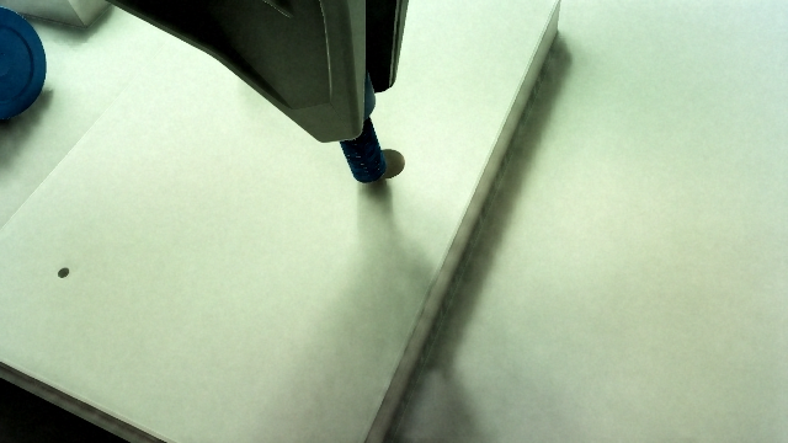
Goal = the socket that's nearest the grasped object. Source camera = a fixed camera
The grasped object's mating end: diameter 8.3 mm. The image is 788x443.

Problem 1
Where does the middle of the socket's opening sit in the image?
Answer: (386, 163)
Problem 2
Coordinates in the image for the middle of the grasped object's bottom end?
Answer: (369, 170)
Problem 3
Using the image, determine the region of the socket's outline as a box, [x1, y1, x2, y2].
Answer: [367, 149, 404, 178]
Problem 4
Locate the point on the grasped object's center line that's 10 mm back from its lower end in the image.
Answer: (359, 140)
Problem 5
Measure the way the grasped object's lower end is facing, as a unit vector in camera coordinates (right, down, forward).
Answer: [0.20, 0.58, 0.79]
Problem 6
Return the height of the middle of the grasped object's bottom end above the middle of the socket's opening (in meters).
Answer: 0.0031 m
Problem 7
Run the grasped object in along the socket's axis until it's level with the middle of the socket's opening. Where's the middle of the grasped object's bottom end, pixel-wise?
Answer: (371, 178)
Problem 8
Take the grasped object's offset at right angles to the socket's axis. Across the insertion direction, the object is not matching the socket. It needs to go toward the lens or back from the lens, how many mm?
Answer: Back from the lens, 3.5 mm.
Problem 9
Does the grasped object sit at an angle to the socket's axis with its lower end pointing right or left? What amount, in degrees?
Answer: right, 4°
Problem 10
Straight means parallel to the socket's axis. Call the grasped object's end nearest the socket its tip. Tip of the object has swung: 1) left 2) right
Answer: 2
